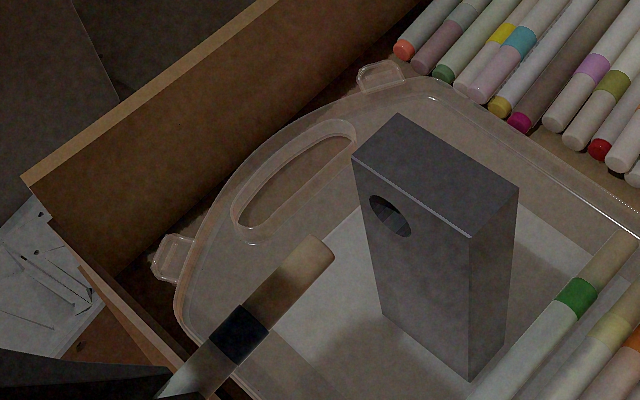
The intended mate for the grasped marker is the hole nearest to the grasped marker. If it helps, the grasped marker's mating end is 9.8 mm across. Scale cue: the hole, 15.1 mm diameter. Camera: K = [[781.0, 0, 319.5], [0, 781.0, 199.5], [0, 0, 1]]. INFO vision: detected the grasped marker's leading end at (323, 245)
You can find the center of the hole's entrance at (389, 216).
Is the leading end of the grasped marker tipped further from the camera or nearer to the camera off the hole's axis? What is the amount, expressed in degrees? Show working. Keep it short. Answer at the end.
If it were straight, the grasped marker would be seen about 74° from end-on
It's seen about 81° from end-on
Its rear end leans 81 - 74 = 7° further from the camera, so its leading end points nearer to the camera
So: Nearer, 7°
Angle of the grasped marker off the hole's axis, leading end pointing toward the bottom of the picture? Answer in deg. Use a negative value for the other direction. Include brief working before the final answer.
Leading end at (323, 245)
30 mm back along its center line: (245, 329)
If it were straight, that would be at (241, 324)
The difference has a component of 5.6 px toward the bottom of the picture
At about 3.9 px/mm, that's 5.6 / 3.9 = 1.4 mm
Its rear end leans asin(1.4 / 30) = 3° that way, so its leading end points toward the top of the picture
So: -3
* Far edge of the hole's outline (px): (382, 222)
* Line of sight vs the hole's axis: 69°
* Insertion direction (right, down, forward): [0.69, -0.65, 0.31]
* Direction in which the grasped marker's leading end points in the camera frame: [0.68, -0.71, 0.20]
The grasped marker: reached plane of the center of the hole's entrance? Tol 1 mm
No
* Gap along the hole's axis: 18.3 mm
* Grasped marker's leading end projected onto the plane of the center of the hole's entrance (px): (369, 200)
